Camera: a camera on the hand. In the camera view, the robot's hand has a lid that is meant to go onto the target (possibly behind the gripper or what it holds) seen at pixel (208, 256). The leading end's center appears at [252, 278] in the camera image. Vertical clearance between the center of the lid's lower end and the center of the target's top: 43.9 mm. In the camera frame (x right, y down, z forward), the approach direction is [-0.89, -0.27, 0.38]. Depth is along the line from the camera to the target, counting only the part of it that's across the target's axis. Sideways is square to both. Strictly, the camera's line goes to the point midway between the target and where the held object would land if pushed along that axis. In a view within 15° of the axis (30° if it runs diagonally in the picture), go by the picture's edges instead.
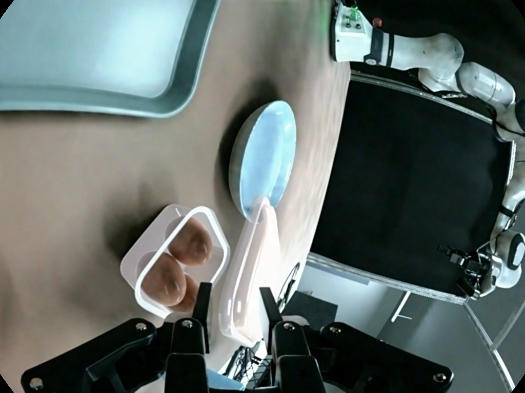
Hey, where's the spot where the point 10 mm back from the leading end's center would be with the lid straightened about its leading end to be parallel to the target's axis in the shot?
[264, 283]

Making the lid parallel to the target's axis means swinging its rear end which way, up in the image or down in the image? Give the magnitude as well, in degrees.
down, 14.7 deg

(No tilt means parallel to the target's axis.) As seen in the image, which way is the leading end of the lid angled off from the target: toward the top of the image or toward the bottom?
bottom

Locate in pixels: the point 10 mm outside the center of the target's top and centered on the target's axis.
[217, 261]

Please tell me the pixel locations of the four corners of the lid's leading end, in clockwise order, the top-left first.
[258, 181], [271, 255], [249, 349], [210, 326]

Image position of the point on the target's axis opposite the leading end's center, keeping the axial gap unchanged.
[253, 278]

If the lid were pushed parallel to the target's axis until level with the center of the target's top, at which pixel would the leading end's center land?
[207, 256]

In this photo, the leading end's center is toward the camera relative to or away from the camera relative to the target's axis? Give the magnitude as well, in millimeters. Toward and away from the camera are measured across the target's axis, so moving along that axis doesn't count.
toward, 2.1 mm

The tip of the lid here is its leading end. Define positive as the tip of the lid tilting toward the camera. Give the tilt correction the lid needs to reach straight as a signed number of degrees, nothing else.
-2.6

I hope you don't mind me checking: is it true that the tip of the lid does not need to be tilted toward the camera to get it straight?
Yes

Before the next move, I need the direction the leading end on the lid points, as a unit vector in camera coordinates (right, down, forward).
[-0.97, -0.07, 0.24]
